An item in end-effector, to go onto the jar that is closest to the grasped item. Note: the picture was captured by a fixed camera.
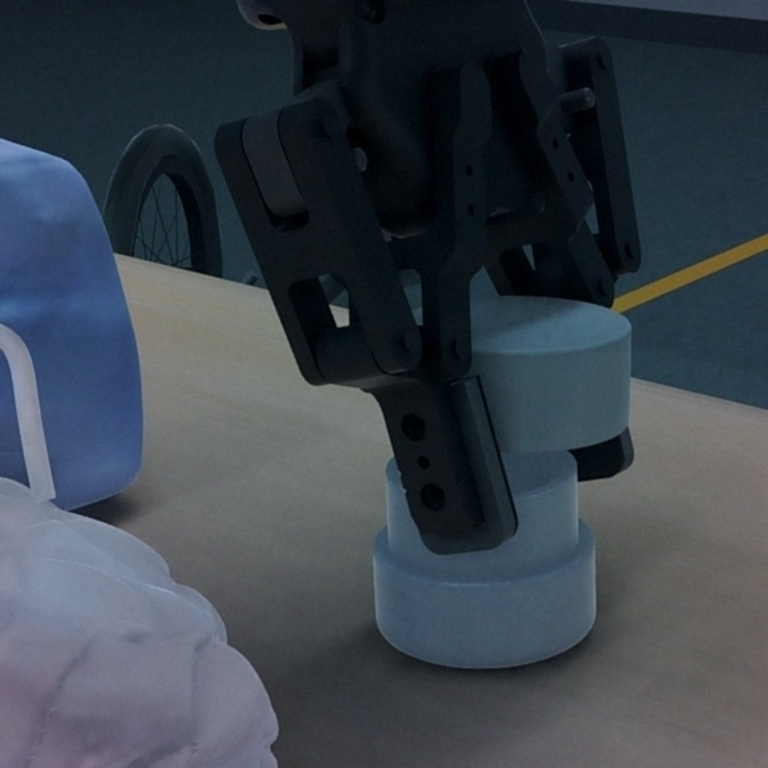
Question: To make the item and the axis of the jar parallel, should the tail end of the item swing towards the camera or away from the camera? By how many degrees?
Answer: towards, 4°
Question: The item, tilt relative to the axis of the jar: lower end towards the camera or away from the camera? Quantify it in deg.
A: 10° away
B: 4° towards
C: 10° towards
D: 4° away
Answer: B
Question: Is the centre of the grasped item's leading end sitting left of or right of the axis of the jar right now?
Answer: right
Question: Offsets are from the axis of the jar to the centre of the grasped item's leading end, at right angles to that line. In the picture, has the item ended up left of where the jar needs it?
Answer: No
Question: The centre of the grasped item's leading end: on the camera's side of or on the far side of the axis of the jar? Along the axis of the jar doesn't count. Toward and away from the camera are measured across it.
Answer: far side
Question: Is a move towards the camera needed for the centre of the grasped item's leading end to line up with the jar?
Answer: yes
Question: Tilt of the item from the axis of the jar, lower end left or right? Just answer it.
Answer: left
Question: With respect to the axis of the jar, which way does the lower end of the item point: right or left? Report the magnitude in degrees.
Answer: left, 2°
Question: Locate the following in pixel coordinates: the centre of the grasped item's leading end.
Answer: (513, 418)
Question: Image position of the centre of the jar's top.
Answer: (480, 465)
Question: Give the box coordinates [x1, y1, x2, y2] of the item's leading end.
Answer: [398, 387, 629, 453]
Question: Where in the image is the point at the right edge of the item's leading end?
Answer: (629, 419)
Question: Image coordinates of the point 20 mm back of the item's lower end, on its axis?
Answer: (514, 334)
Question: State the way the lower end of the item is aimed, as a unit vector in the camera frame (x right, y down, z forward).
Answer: [0.01, 0.96, 0.27]
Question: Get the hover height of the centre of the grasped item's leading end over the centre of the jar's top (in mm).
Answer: 8.7 mm
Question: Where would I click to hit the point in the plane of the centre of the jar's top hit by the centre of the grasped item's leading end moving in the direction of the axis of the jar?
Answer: (514, 453)
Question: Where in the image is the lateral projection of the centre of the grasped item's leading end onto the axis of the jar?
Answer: (479, 430)
